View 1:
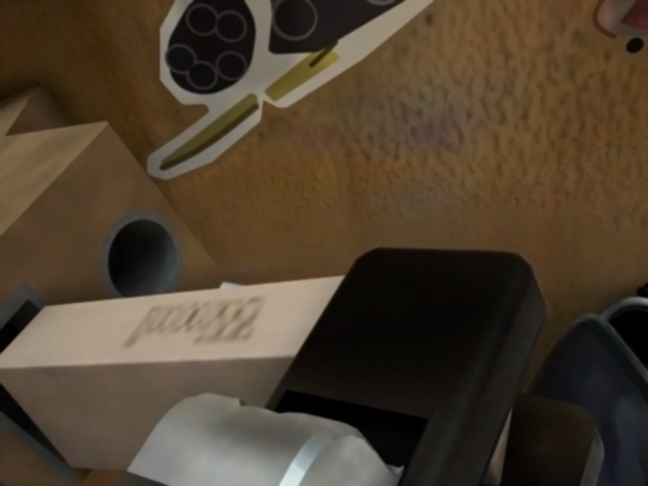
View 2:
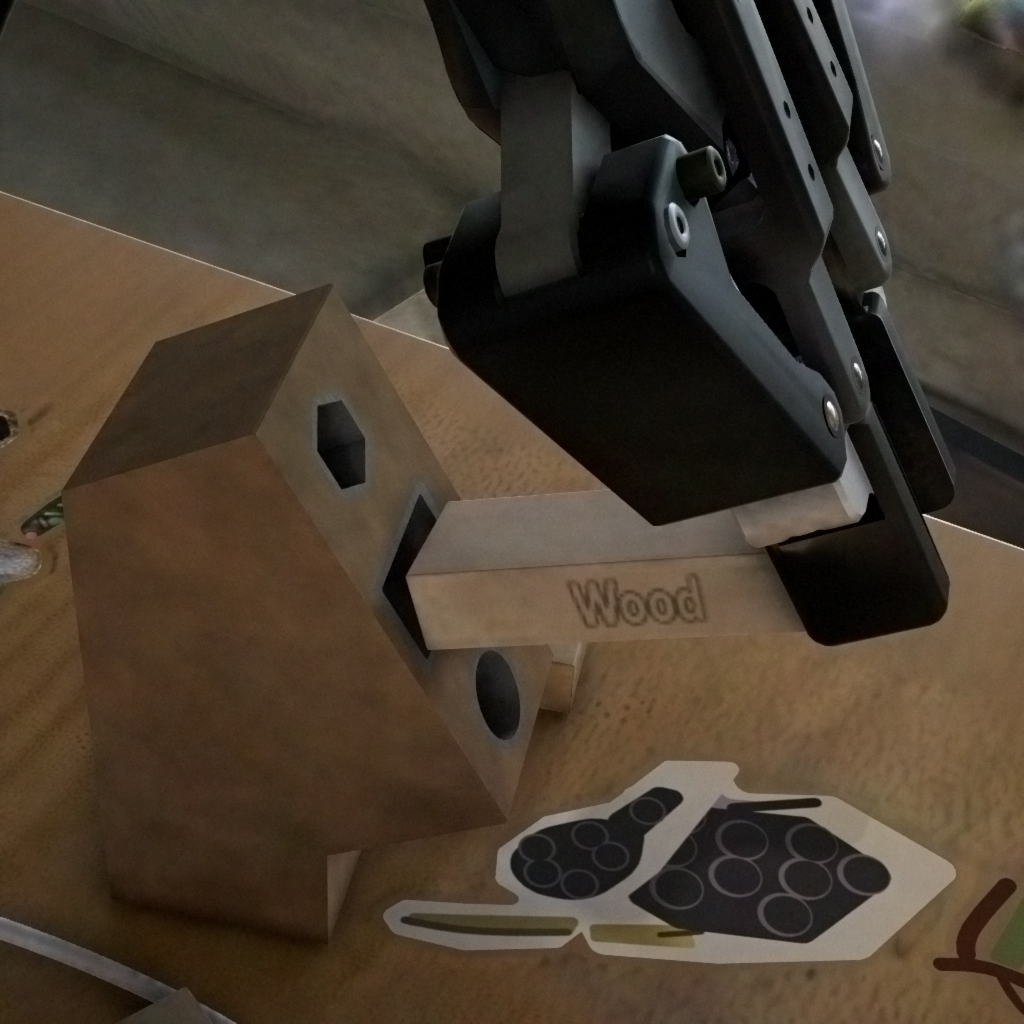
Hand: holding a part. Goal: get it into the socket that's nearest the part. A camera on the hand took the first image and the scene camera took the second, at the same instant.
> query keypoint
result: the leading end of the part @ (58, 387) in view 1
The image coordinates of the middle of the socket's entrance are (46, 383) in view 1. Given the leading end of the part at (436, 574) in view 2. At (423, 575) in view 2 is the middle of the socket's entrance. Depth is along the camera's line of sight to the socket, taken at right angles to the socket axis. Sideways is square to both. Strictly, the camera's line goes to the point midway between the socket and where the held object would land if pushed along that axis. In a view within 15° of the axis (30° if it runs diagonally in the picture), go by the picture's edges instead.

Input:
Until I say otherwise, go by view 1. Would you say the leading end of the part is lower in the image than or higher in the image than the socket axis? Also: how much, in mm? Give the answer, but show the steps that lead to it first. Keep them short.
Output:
Leading end at (58, 387), socket at (46, 383)
Gap along the axis ≈ 2.7 mm
Pushed straight in, it lands at (49, 384)
Its miss has a component of 1.2 px down in the image
Scale that way ≈ 6.06 px/mm
Offset = 1.2 / 6.06 = 0.2 mm
Answer: lower, 0.2 mm

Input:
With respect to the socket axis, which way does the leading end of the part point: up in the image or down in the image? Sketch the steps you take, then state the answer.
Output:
Leading end at (58, 387)
30 mm back along its center line: (194, 384)
If it were straight, that would be at (173, 415)
The difference has a component of 35.8 px up in the image
At about 7.04 px/mm, that's 35.8 / 7.04 = 5.1 mm
Its rear end leans asin(5.1 / 30) = 10° that way, so its leading end points down in the image
Answer: down

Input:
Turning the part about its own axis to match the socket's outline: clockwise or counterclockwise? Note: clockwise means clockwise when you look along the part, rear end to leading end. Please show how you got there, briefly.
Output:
Across its leading end, its midline runs from (31, 420) to (83, 356)
Matched to the socket, that would run from (34, 424) to (79, 352)
So it's rolled about 8° clockwise
Answer: counterclockwise

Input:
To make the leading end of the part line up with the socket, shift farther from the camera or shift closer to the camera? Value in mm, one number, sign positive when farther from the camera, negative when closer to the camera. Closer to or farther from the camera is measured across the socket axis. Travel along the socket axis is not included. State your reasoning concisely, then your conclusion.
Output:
View 1: leading end at (58, 387), socket at (46, 383)
View 2: leading end at (436, 574), socket at (423, 575)
Let g be the gap along the axis, d the offset away from view 1's camera, and s the offset downward in view 1
s ≈ 0.2 mm
In view 1 it looks 2.0 mm out along the axis: 0.54 g + 0.84 d = 2.0
In view 2 it looks 2.2 mm out along the axis: 0.88 g - 0.25 d - 0.4 s = 2.2
Solving: g = 2.8 mm, d = 0.6 mm
Answer: -0.6

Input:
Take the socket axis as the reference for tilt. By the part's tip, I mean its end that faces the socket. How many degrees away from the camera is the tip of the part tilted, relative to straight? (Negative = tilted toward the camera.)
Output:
-5°

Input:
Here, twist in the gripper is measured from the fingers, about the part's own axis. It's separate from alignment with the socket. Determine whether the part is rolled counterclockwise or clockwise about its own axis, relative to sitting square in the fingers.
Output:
clockwise
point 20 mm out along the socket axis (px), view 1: (117, 400)
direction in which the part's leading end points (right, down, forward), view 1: [-0.86, 0.11, 0.50]
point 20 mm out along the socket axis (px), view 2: (527, 549)
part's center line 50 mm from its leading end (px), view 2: (727, 556)
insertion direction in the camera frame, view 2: [-0.88, 0.23, 0.42]
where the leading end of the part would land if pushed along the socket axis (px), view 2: (422, 578)
